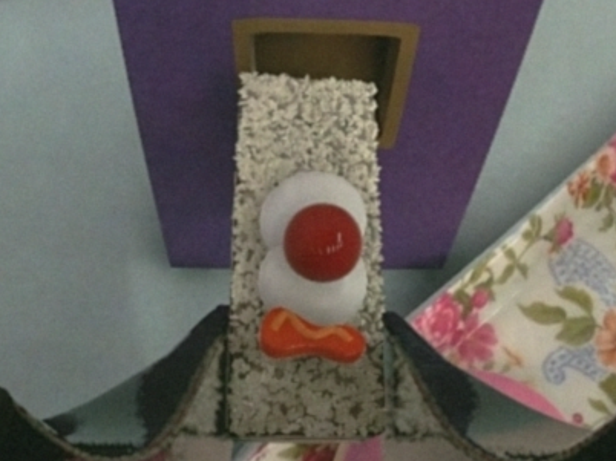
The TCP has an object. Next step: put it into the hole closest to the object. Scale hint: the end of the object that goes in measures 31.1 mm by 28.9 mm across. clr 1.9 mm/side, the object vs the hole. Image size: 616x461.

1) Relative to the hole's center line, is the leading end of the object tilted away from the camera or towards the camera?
Towards
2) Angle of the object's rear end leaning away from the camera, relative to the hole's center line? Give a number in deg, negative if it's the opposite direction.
12
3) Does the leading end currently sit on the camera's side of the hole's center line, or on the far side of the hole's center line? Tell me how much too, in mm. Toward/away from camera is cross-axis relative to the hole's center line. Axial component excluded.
Camera's side, 0.1 mm
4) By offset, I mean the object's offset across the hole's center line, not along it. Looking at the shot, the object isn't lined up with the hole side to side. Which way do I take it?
Right
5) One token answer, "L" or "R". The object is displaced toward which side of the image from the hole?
L
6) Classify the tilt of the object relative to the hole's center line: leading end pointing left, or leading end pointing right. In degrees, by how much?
Right, 1°
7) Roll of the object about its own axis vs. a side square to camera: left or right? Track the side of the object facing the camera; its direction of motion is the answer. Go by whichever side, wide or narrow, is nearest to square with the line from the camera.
Right
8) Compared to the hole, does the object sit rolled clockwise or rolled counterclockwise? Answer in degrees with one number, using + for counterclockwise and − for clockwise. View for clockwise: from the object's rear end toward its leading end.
-4
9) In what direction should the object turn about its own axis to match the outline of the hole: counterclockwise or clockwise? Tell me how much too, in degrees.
Counterclockwise, 4°
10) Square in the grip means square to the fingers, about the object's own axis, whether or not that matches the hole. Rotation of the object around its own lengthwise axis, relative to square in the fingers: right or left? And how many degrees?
Right, 6°
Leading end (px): (300, 109)
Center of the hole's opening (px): (321, 89)
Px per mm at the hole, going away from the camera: 3.0
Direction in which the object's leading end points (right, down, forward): [-0.01, -0.89, 0.45]
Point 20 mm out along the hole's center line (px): (324, 157)
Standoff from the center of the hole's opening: 6.0 mm
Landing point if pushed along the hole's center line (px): (300, 89)
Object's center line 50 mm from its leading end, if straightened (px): (303, 312)
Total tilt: 12°
